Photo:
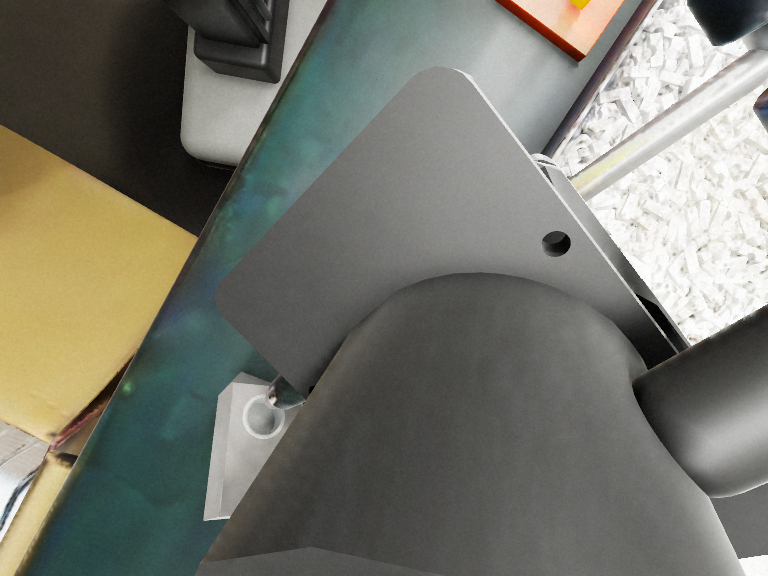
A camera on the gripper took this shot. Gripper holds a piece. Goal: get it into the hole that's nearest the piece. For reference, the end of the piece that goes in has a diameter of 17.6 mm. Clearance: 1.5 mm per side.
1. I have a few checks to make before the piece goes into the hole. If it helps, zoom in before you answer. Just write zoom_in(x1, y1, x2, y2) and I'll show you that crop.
zoom_in(210, 330, 320, 440)
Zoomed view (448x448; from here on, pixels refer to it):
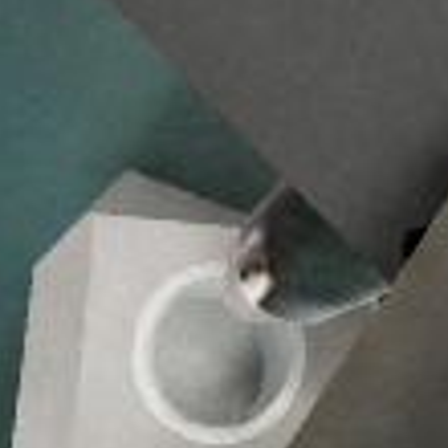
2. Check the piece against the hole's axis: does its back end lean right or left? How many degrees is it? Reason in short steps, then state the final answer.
Leading end at [250, 291]
10 mm back along its center line: [291, 263]
If it were straight, that would be at [278, 272]
The difference has a component of 12.1 px right
At about 6.98 px/mm, that's 12.1 / 6.98 = 1.7 mm
Its back end leans asin(1.7 / 10) = 10° that way, so its leading end points left
Answer: 10° right
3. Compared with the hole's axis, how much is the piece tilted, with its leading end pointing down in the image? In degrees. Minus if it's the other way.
9
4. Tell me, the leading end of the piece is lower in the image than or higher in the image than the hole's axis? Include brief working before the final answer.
Leading end at [250, 291], hole at [221, 350]
Gap along the axis ≈ 3.1 mm
Pushed straight in, it lands at [241, 297]
Its miss has a component of 56.3 px up in the image
Scale that way ≈ 7.2 px/mm
Offset = 56.3 / 7.2 = 7.8 mm
Answer: Higher
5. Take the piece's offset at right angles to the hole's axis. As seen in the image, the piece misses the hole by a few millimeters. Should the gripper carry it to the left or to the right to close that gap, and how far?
To the left, 1.6 mm
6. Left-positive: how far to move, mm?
1.6 mm
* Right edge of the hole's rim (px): [292, 363]
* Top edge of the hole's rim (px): [234, 277]
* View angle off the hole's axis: 24°
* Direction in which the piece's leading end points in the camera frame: [-0.71, 0.53, 0.47]
